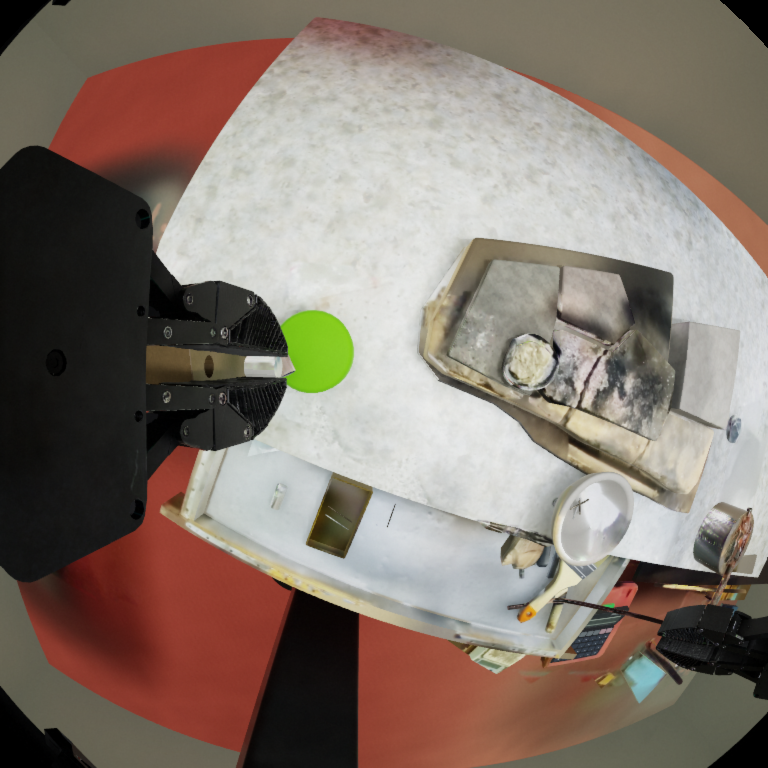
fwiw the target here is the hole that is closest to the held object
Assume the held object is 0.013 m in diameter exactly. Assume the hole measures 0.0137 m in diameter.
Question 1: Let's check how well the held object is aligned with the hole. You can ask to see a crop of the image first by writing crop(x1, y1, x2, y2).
crop(190, 300, 300, 410)
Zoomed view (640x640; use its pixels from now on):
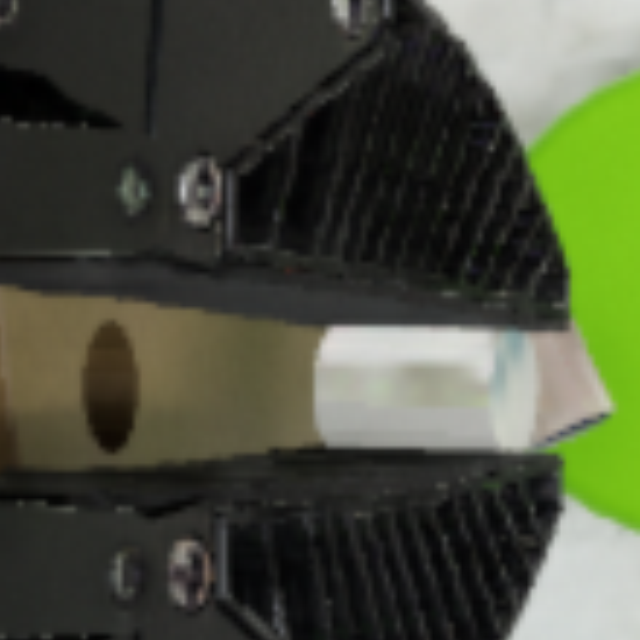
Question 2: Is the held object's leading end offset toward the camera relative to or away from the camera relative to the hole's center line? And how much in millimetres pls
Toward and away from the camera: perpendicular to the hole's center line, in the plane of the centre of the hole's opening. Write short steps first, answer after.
Leading end at (338, 388), hole at (111, 387)
Gap along the axis ≈ 26.4 mm
Pushed straight in, it lands at (101, 393)
Its miss has a component of 10.3 px toward the camera
Scale that way ≈ 4.12 px/mm
Offset = 10.3 / 4.12 = 2.5 mm
So: Toward, 2.5 mm
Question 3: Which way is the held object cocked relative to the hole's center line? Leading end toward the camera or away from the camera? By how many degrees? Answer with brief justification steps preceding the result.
Leading end at (338, 388)
10 mm back along its center line: (430, 389)
If it were straight, that would be at (434, 386)
The difference has a component of 3.4 px toward the camera
At about 2.91 px/mm, that's 3.4 / 2.91 = 1.2 mm
Its tail end leans asin(1.2 / 10) = 7° that way, so its leading end points away from the camera
So: Away, 7 degrees
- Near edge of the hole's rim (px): (82, 388)
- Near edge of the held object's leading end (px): (309, 388)
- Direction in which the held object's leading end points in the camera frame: [-1.00, -0.03, 0.07]
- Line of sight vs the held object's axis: 64 degrees
